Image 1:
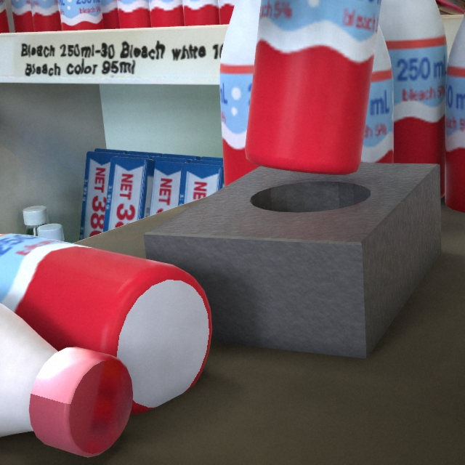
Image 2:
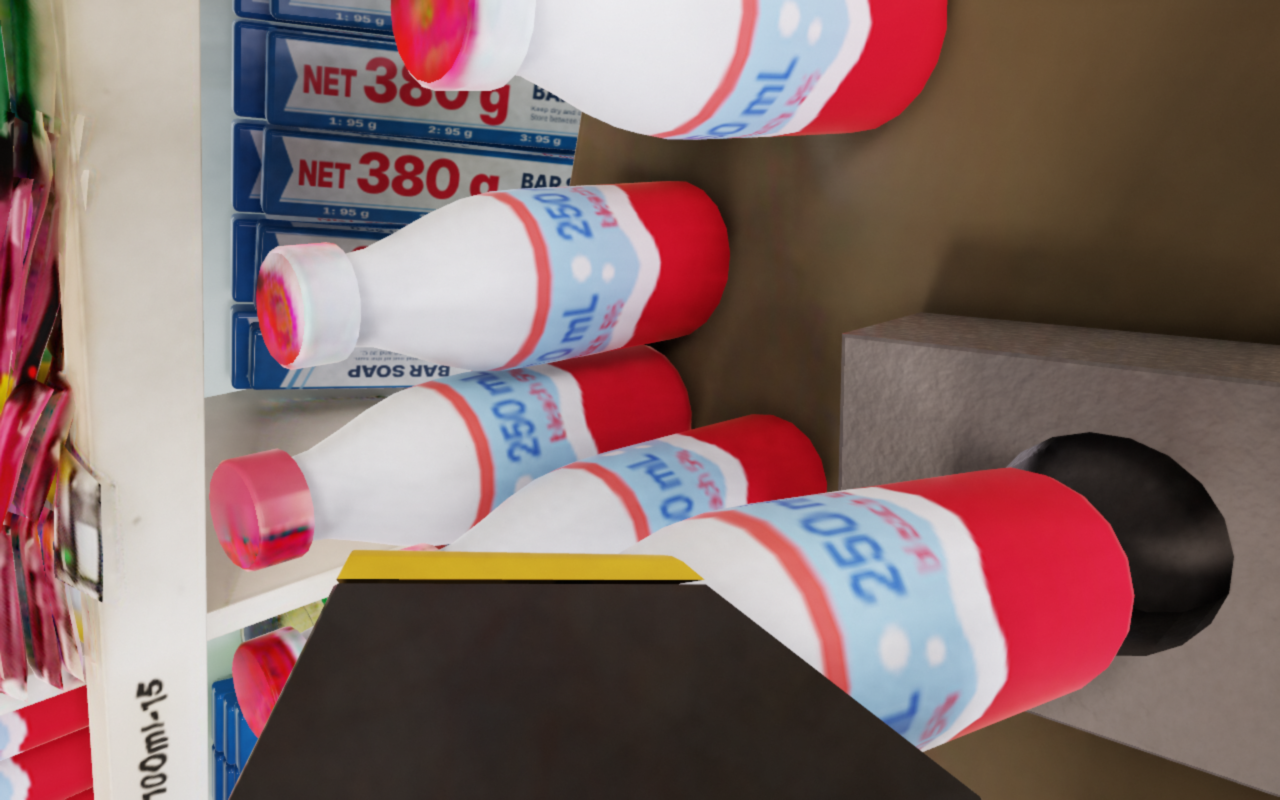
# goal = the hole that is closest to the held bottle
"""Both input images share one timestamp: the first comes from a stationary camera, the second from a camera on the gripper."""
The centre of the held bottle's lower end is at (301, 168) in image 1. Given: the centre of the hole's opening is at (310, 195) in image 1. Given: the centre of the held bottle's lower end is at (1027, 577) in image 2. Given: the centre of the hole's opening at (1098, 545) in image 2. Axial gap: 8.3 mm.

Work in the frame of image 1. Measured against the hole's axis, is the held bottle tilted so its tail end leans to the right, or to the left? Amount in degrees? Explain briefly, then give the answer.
Leading end at (301, 168)
50 mm back along its center line: (316, 38)
If it were straight, that would be at (293, 38)
The difference has a component of 22.9 px to the right
At about 2.64 px/mm, that's 22.9 / 2.64 = 8.7 mm
Its tail end leans asin(8.7 / 50) = 10° that way, so its leading end points to the left
Answer: 10° right
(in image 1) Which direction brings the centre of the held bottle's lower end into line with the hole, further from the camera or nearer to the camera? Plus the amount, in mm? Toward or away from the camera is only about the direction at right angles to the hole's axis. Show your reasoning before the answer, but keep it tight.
Image 1: leading end at (301, 168), hole at (310, 195)
Image 2: leading end at (1027, 577), hole at (1098, 545)
Let g be the gap along the axis, d the offset away from image 1's camera, and s the offset to the right in image 1
s ≈ -2.9 mm
In image 1 it looks 11.0 mm out along the axis: 0.97 g + 0.24 d = 11.0
In image 2 it looks 14.5 mm out along the axis: 0.44 g + 0.77 d - 0.46 s = 14.5
Solving: g = 8.3 mm, d = 12.4 mm
Answer: 12.4 mm nearer
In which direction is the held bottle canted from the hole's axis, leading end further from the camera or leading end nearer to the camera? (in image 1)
nearer
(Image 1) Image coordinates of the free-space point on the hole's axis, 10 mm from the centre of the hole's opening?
(308, 170)
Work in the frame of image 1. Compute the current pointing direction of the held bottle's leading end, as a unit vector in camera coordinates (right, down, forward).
[-0.11, 0.98, 0.15]
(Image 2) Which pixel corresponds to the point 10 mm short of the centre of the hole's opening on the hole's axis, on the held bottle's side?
(1080, 560)
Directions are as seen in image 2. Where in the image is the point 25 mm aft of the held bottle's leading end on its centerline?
(952, 597)
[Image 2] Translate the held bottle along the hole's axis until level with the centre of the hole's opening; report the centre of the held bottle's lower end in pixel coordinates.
(1043, 565)
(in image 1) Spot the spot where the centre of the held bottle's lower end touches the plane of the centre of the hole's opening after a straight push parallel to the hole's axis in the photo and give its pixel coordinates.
(302, 188)
